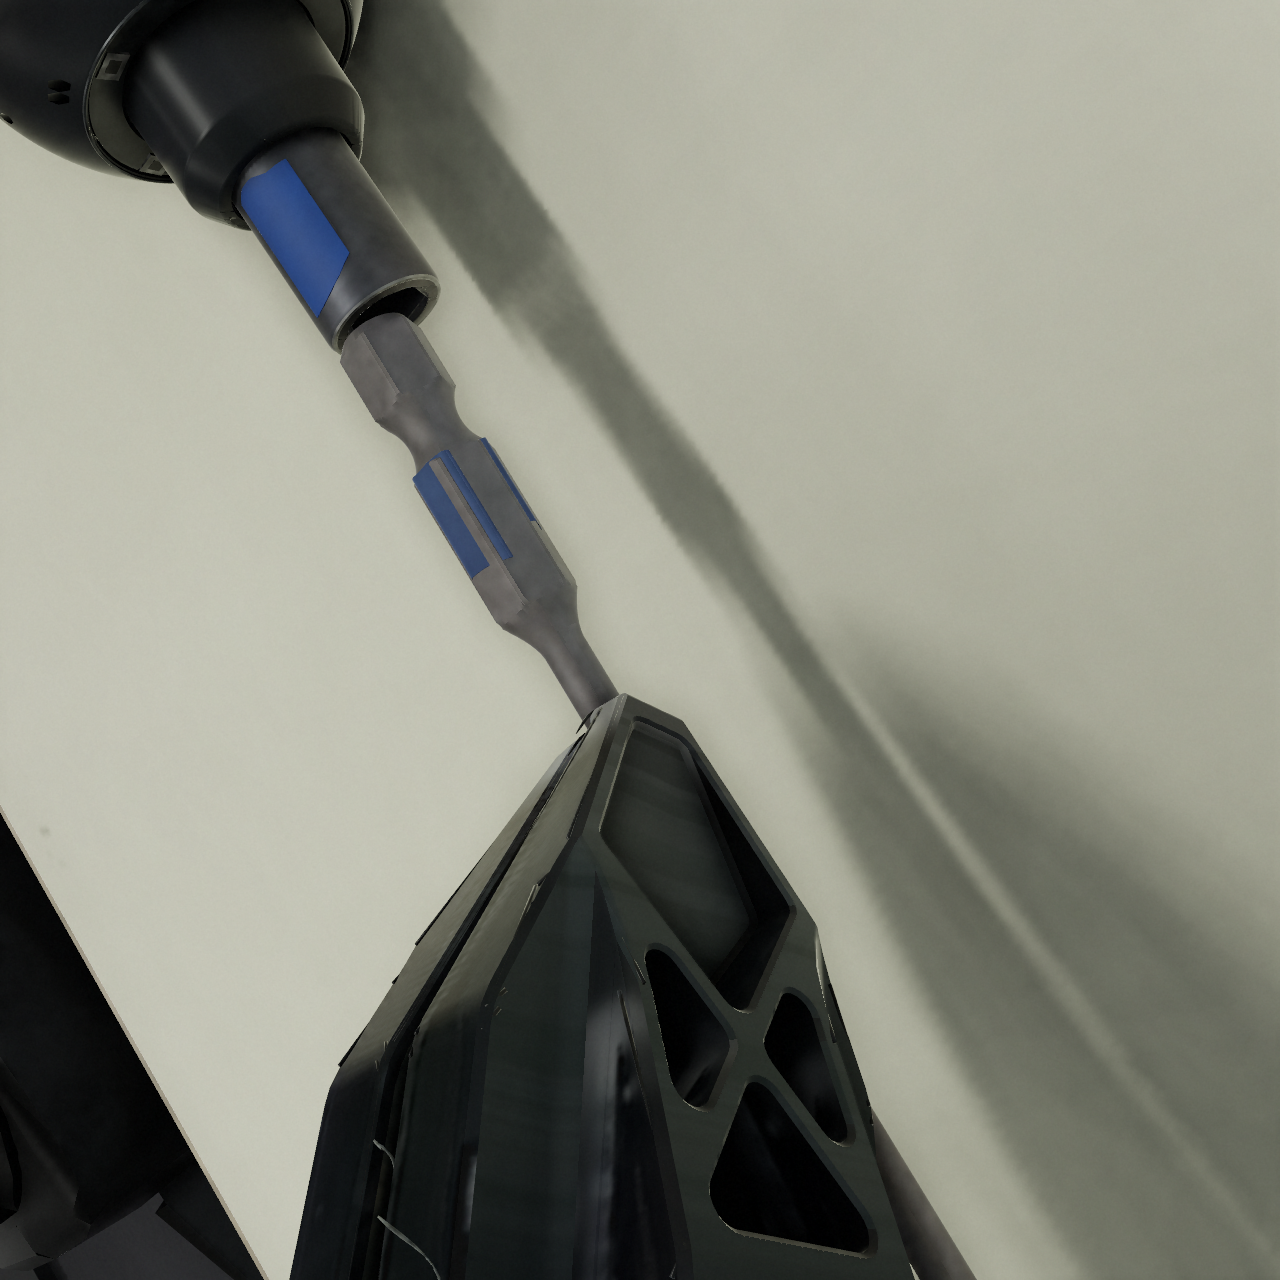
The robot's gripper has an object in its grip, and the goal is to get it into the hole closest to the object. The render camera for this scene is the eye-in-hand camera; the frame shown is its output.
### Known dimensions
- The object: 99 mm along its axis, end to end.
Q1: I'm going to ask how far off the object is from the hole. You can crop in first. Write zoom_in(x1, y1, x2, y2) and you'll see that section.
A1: zoom_in(200, 150, 740, 690)
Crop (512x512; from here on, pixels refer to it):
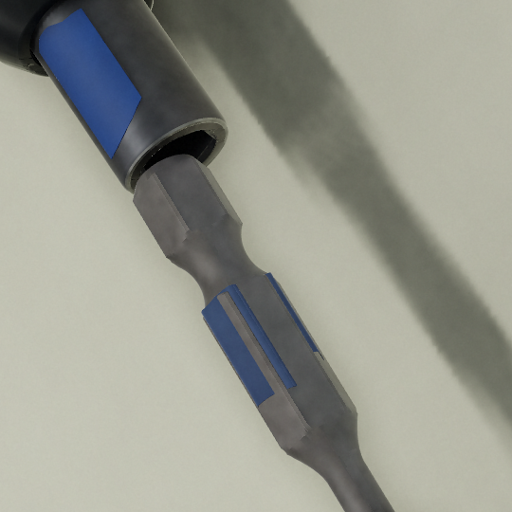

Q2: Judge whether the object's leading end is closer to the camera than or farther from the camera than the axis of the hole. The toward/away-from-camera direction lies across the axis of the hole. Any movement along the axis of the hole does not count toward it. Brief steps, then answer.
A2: Leading end at (164,174), hole at (179,159)
Gap along the axis ≈ 1.1 mm
Pushed straight in, it lands at (157,163)
Its miss has a component of 8.1 px closer to the camera
Scale that way ≈ 5.02 px/mm
Offset = 8.1 / 5.02 = 1.6 mm
Final answer: closer

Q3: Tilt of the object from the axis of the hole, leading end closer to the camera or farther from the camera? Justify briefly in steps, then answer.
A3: If it were straight, the object would be seen about 67° from end-on
It's seen about 64° from end-on
Its tail end leans 67 - 64 = 3° closer to the camera, so its leading end points farther from the camera
Final answer: farther

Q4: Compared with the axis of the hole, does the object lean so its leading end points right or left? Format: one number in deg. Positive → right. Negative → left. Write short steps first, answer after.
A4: Leading end at (164,174)
30 mm back along its center line: (350,479)
If it were straight, that would be at (366,471)
The difference has a component of 17.2 px left
At about 12.45 px/mm, that's 17.2 / 12.45 = 1.4 mm
Its tail end leans asin(1.4 / 30) = 3° that way, so its leading end points right
Final answer: +3

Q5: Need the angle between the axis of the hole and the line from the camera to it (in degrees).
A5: 67

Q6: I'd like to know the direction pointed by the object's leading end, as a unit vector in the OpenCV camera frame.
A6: [-0.52, -0.84, 0.13]

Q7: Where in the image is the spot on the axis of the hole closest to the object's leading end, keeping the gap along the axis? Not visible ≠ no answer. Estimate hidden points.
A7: (186,169)

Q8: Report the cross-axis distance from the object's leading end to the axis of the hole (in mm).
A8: 2.3
